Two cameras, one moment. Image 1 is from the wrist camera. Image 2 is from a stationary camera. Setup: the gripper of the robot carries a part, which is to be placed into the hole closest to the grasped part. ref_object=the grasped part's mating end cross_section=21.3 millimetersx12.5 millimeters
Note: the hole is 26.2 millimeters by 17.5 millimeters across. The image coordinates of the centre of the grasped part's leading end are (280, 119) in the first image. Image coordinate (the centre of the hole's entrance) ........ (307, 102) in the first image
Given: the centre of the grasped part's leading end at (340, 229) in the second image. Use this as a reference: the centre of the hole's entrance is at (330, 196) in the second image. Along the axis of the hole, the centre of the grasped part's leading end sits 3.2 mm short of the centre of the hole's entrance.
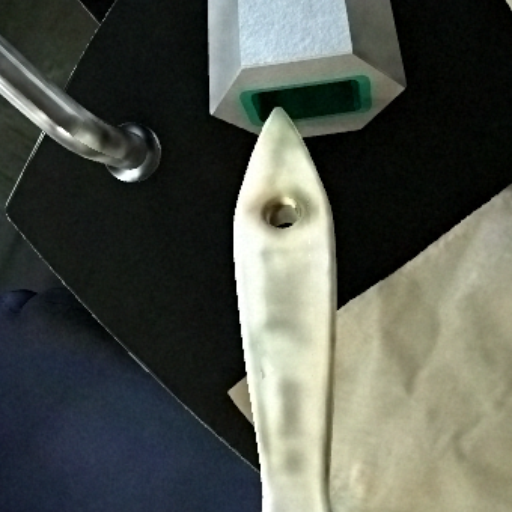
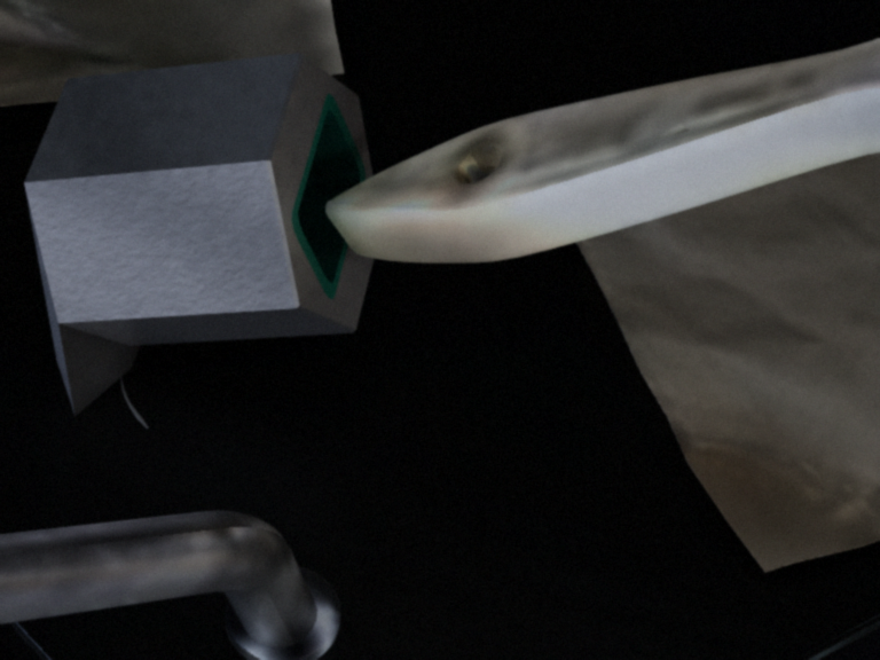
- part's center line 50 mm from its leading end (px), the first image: (290, 312)
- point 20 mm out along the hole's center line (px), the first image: (315, 178)
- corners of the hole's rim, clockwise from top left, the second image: (329, 103), (362, 175), (331, 288), (296, 218)
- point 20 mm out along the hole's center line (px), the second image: (442, 186)
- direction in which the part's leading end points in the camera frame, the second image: [-0.86, 0.19, 0.47]
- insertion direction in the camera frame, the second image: [-0.94, 0.05, 0.33]
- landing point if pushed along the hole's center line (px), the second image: (323, 231)
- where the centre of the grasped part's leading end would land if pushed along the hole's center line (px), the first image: (279, 108)
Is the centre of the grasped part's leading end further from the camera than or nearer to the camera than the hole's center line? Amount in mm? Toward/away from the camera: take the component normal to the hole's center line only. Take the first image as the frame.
further, 1 mm
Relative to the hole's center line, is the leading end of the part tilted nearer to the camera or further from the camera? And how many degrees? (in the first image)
further, 12°
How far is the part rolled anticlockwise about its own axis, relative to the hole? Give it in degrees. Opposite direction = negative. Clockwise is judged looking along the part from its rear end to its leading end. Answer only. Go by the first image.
-3
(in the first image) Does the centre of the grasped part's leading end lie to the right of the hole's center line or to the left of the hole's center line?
left
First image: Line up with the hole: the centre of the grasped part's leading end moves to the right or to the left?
right
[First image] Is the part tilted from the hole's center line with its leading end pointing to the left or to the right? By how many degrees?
right, 1°
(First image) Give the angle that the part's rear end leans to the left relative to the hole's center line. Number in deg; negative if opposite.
1
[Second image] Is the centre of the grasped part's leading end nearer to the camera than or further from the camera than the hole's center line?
nearer
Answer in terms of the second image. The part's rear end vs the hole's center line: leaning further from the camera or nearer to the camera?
nearer
